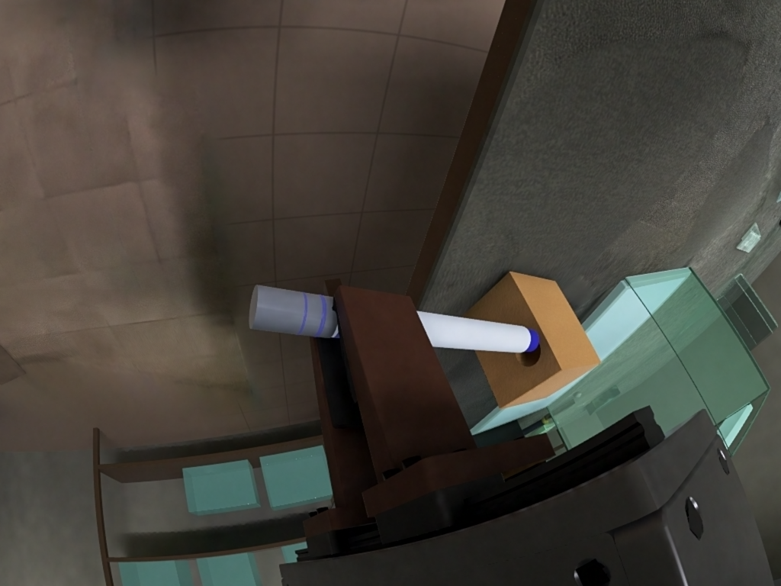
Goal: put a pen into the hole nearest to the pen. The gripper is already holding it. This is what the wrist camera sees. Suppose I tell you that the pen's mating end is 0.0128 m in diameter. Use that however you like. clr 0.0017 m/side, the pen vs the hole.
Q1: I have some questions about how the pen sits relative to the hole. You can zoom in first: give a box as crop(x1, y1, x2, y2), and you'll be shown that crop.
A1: crop(450, 260, 590, 400)
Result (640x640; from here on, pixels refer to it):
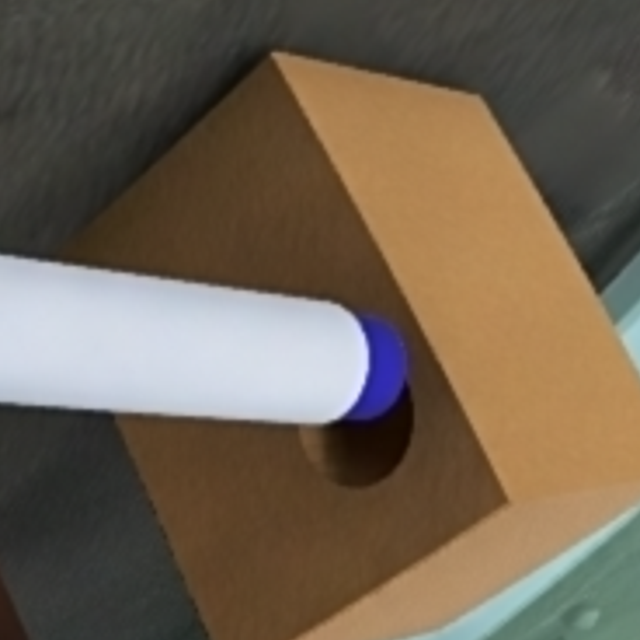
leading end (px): (367, 367)
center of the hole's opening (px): (354, 416)
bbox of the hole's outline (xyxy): [298, 344, 413, 488]
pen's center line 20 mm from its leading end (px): (248, 355)
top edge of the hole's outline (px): (352, 344)
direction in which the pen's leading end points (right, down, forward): [0.86, 0.15, 0.50]
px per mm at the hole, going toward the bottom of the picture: 8.8
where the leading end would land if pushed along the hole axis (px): (404, 366)
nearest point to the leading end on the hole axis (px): (316, 419)

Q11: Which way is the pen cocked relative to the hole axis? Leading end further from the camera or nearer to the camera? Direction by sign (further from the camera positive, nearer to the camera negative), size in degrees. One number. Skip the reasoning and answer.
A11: -4

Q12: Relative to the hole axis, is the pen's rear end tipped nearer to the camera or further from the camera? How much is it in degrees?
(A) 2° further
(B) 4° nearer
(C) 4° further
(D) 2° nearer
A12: C

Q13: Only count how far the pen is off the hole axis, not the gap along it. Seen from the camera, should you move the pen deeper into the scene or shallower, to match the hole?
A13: Deeper

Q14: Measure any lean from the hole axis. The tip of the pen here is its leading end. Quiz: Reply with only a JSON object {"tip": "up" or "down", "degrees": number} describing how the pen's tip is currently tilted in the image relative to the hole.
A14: {"tip": "down", "degrees": 5}

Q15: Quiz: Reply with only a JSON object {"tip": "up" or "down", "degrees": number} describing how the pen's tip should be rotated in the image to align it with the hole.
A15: {"tip": "up", "degrees": 5}
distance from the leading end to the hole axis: 8.9 mm
